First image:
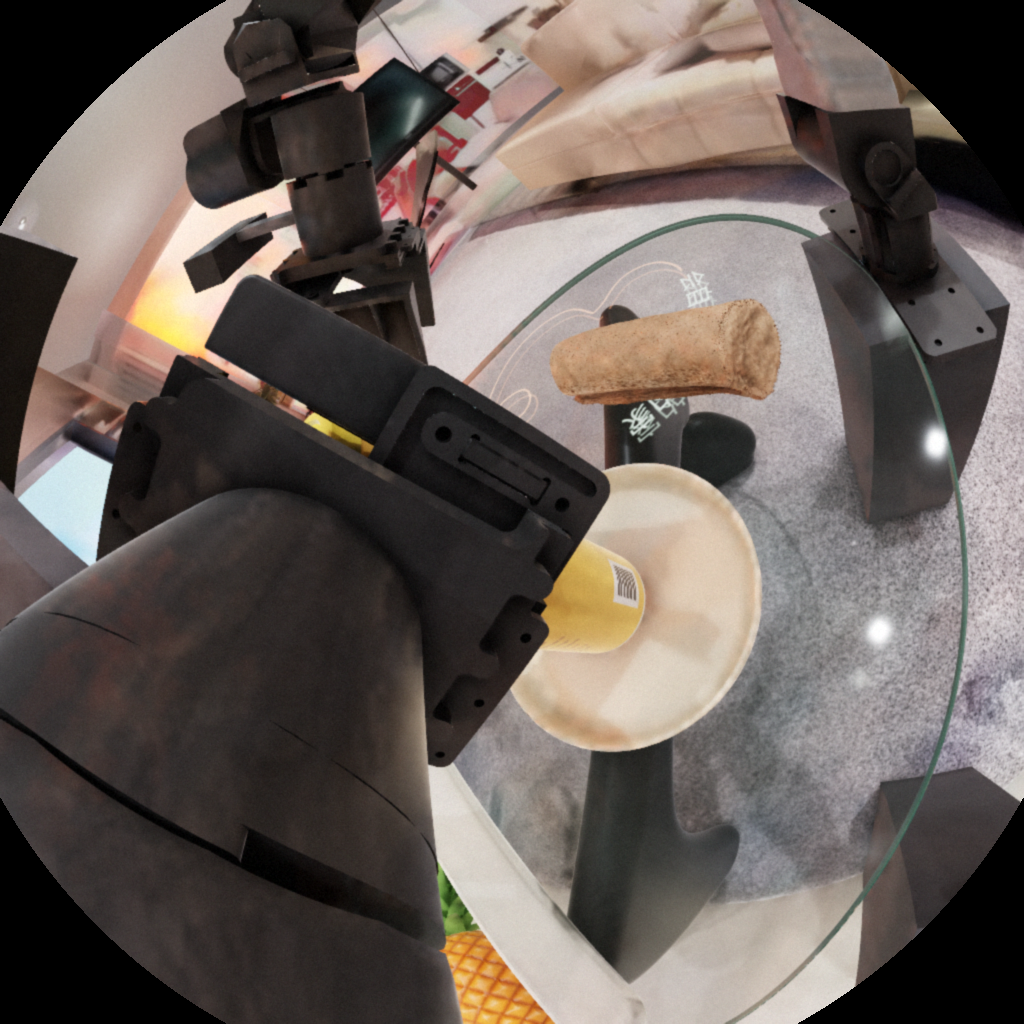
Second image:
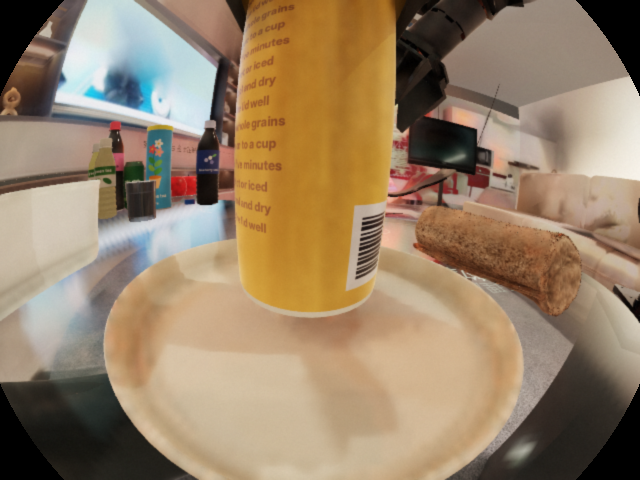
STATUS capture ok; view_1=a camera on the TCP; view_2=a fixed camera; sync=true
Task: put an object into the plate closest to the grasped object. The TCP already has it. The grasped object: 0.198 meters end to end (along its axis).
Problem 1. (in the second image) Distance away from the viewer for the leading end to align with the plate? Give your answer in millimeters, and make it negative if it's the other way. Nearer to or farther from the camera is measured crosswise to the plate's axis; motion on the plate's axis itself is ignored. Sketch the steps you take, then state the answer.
The second image: leading end at [307, 276], plate at [312, 284]
The first image: leading end at [599, 602], plate at [604, 600]
Let g be the gap along the axis, d the offset away from the second image's camera, and s the offset to the right in the second image
s ≈ -2.5 mm
In the second image it looks 3.7 mm out along the axis: 0.9 g + 0.43 d = 3.7
In the first image it looks 2.6 mm out along the axis: 0.56 g + 0.79 d - 0.26 s = 2.6
Solving: g = 4.4 mm, d = -0.7 mm
Final answer: 0.7

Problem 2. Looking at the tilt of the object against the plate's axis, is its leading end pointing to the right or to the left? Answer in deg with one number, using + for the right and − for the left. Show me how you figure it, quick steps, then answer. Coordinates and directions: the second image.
Leading end at [307, 276]
50 mm back along its center line: [312, 172]
If it were straight, that would be at [312, 172]
The difference has a component of 0.7 px to the left
At about 2.28 px/mm, that's 0.7 / 2.28 = 0.3 mm
Its tail end leans asin(0.3 / 50) = 0° that way
Final answer: 0

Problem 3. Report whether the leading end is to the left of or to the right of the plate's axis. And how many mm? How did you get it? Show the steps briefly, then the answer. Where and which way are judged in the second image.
Leading end at [307, 276], plate at [312, 284]
Gap along the axis ≈ 4.5 mm
Pushed straight in, it lands at [307, 284]
Its miss has a component of 5.1 px to the left
Scale that way ≈ 2.0 px/mm
Offset = 5.1 / 2.0 = 2.6 mm
Final answer: Left, 2.6 mm

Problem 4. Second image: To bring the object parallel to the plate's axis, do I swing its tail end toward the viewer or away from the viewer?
Away

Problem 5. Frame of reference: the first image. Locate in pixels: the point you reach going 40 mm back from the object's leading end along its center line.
[564, 593]

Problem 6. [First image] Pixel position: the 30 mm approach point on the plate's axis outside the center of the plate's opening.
[577, 590]

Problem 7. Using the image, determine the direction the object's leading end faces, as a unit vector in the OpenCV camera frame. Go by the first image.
[0.66, 0.31, 0.69]

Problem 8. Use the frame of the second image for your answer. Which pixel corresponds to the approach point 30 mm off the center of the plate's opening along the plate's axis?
[315, 225]

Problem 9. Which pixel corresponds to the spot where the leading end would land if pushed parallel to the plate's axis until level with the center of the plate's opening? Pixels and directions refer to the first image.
[602, 603]

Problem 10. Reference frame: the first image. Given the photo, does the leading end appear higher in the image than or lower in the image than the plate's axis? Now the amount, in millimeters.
Lower, 2.7 mm

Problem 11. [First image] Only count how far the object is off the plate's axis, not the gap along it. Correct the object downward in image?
No
